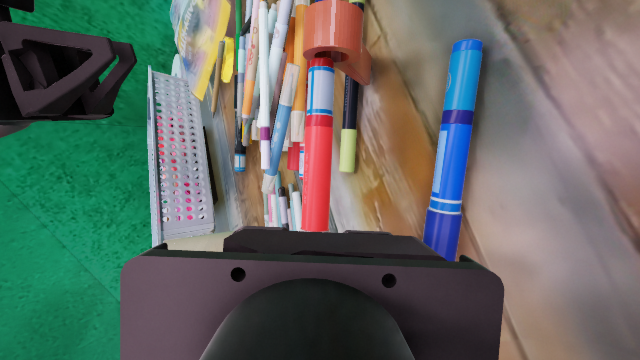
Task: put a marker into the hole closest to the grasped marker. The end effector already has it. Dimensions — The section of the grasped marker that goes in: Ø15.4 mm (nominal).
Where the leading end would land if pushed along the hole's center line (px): (322, 59)

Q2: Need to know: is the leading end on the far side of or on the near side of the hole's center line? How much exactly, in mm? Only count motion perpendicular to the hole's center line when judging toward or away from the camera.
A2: Far side, 5.5 mm

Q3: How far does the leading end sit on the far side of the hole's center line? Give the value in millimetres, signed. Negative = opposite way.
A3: 5.5
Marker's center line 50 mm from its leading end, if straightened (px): (318, 145)
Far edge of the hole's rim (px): (331, 62)
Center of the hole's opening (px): (331, 56)
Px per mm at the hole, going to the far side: 0.6

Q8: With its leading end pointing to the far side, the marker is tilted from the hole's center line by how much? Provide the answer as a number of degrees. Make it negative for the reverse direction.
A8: 4

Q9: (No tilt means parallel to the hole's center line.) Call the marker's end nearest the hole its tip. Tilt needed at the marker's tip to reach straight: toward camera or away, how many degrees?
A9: Toward, 4°
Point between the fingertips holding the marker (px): (314, 255)
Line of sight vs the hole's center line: 72°
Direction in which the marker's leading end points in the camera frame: [0.04, -1.00, -0.04]
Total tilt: 4°
